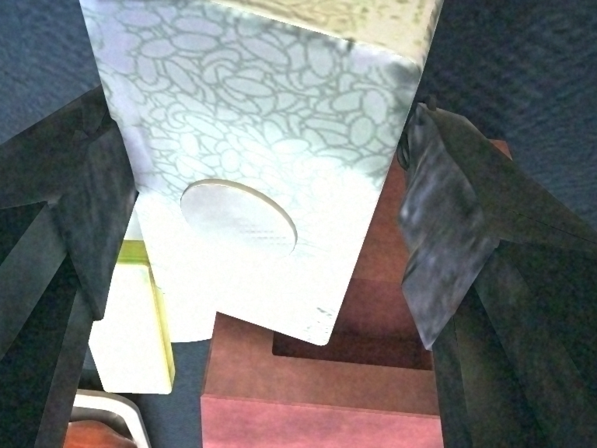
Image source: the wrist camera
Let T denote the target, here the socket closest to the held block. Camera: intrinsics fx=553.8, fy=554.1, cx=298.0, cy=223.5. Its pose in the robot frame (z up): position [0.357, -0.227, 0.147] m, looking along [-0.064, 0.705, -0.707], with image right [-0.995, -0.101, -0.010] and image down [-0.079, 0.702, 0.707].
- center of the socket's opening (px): [362, 318]
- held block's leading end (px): [257, 276]
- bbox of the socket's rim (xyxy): [271, 270, 456, 373]
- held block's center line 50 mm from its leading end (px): [263, 98]
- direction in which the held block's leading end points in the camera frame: [-0.07, 0.56, 0.83]
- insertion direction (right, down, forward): [-0.10, 0.70, 0.70]
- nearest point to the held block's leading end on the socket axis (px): [369, 296]
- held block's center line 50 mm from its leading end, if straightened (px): [274, 58]
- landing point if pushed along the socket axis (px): [255, 300]
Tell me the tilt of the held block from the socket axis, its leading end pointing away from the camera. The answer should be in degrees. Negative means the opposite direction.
11
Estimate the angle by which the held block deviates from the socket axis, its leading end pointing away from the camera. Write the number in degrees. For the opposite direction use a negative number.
11
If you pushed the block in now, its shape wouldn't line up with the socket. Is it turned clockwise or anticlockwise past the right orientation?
It's turned clockwise past it.
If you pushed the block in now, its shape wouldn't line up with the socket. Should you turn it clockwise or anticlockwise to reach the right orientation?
Turn it anticlockwise.
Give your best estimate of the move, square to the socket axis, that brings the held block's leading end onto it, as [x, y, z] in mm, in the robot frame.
[-23.5, 0.0, 3.0]
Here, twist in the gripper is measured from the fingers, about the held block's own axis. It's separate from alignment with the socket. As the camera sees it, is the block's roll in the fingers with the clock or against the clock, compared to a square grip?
with the clock
